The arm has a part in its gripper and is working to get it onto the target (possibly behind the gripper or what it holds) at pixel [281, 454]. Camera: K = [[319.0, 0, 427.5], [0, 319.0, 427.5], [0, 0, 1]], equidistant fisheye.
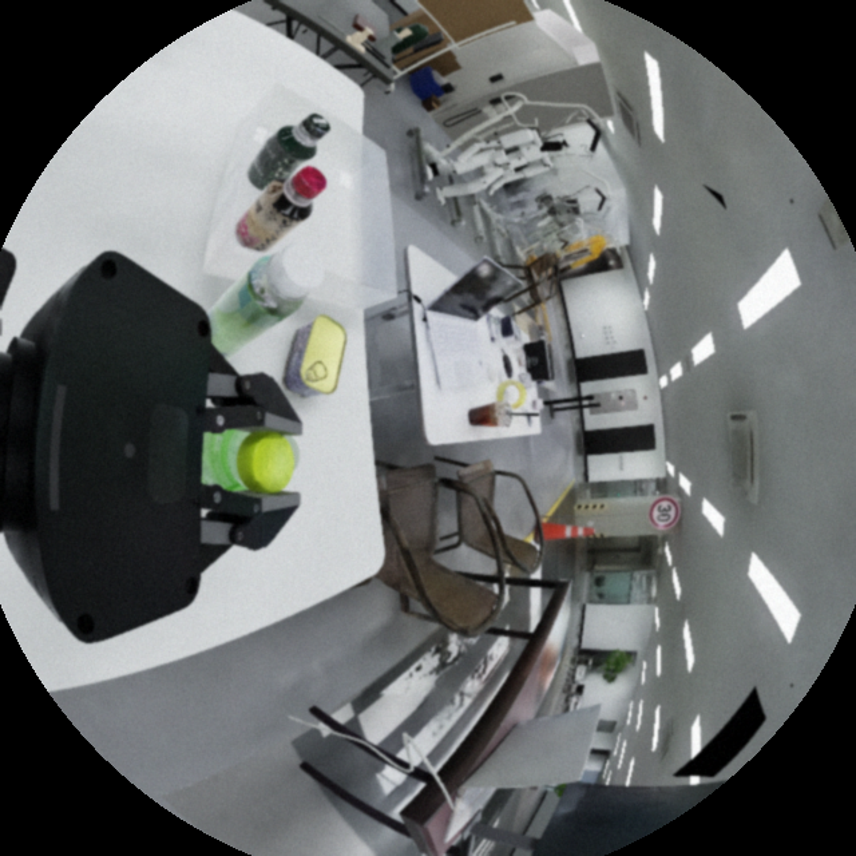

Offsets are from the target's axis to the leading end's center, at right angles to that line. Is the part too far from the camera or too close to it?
Too close to the camera, by 22.0 mm.
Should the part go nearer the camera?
No
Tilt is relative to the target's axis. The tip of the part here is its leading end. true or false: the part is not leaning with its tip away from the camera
true
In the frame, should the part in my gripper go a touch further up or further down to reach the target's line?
up
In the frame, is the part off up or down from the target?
down
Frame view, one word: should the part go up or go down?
up
